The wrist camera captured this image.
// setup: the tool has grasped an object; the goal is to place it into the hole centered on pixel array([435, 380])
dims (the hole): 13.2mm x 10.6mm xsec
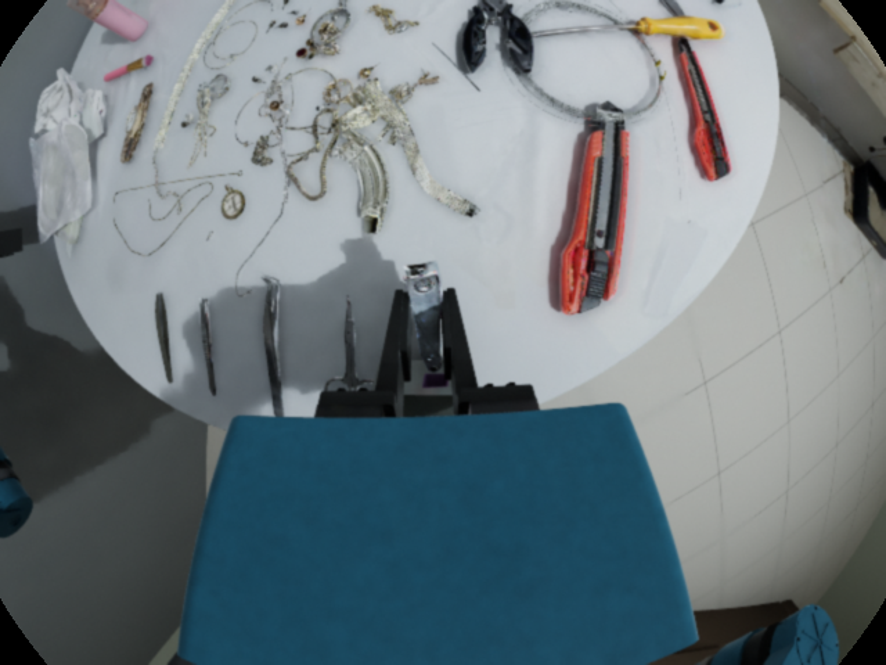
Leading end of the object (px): (433, 368)
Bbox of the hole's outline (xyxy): [423, 374, 447, 386]
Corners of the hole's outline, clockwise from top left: (425, 374), (447, 374), (446, 386), (423, 386)
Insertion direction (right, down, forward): [0.06, 0.80, 0.60]
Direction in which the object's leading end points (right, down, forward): [0.05, 0.69, 0.72]
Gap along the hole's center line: 1.0 mm
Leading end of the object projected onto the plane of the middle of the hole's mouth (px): (433, 369)
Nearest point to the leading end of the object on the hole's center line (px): (435, 379)
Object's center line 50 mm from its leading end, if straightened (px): (426, 298)

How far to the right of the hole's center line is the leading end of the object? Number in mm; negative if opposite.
-0.4

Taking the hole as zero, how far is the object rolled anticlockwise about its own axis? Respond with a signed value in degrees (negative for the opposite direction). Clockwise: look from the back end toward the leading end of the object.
5

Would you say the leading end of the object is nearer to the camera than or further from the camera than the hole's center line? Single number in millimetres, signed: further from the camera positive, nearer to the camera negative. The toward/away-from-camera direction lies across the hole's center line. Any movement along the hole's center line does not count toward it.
9.6

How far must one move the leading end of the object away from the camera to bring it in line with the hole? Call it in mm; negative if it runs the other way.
-9.6

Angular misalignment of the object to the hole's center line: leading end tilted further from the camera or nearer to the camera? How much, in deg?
Further, 9°
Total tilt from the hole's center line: 9°
